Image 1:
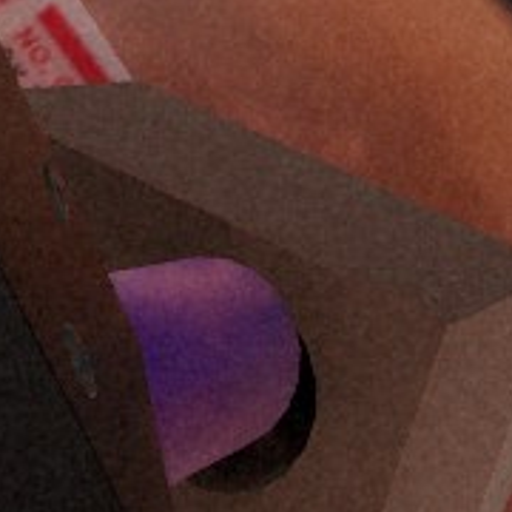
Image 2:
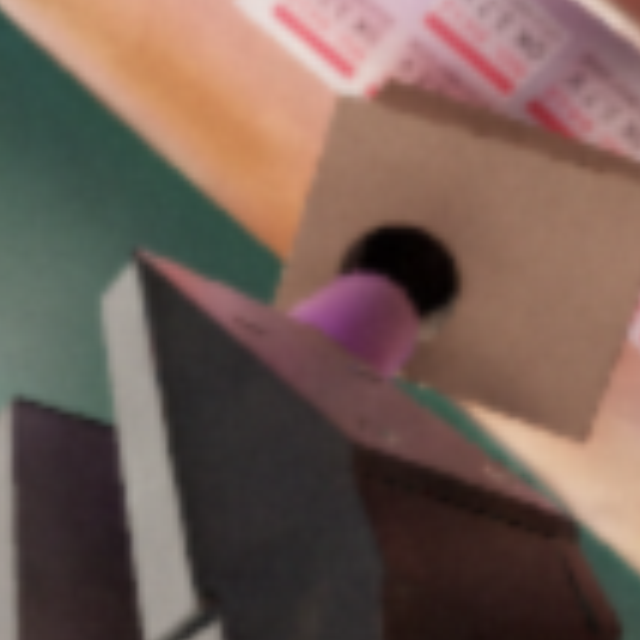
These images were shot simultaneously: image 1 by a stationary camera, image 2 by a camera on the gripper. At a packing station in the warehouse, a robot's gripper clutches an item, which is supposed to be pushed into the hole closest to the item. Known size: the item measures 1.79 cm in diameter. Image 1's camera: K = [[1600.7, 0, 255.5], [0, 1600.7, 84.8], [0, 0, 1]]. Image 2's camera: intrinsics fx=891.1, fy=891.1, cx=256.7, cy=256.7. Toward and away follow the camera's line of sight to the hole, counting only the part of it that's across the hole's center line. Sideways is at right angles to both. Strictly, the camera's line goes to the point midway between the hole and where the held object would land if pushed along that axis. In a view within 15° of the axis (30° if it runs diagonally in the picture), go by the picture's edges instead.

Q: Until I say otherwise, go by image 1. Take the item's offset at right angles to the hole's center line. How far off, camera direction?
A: 6.1 mm too close to the camera.
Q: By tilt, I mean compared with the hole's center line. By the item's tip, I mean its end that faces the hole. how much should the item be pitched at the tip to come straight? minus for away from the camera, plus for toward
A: +10°
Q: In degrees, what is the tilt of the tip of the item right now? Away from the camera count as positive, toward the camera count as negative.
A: +10°
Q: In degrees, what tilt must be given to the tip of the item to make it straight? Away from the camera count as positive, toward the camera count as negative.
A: -10°
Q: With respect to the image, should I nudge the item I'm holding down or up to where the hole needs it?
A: down
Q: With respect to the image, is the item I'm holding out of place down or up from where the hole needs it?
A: up
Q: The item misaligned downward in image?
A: No
